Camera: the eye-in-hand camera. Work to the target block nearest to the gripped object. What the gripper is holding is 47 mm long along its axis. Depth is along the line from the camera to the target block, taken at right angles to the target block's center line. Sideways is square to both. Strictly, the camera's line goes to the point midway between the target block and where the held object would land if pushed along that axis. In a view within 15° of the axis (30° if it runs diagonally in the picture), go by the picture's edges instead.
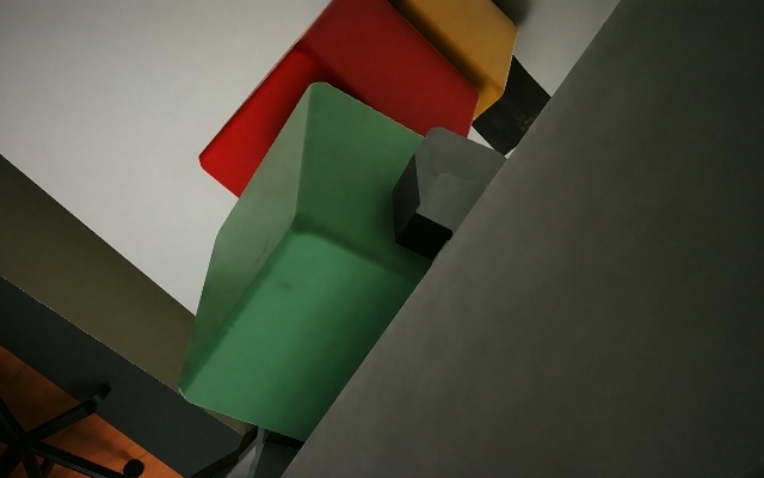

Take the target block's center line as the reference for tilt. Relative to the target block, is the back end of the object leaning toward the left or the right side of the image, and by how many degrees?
Toward the right side, 14 degrees
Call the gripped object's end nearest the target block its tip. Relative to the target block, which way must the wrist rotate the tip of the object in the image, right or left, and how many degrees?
Right, 14 degrees
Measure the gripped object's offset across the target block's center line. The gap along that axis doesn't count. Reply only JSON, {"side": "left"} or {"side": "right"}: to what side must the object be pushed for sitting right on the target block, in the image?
{"side": "left"}
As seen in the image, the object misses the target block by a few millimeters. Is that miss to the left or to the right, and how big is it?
To the right, 11.0 mm
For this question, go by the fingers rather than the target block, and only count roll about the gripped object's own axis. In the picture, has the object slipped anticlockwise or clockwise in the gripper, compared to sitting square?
clockwise
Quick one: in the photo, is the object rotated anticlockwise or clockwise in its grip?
It's rotated clockwise in its grip.
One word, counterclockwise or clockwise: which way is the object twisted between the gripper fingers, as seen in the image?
clockwise
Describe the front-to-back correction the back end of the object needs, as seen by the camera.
Leaning away from the camera
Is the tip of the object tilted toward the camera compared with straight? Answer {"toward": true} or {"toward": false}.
{"toward": false}
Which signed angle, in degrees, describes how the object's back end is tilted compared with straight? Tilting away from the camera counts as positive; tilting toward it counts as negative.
-7°
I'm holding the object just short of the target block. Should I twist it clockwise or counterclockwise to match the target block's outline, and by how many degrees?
Clockwise, 8 degrees.
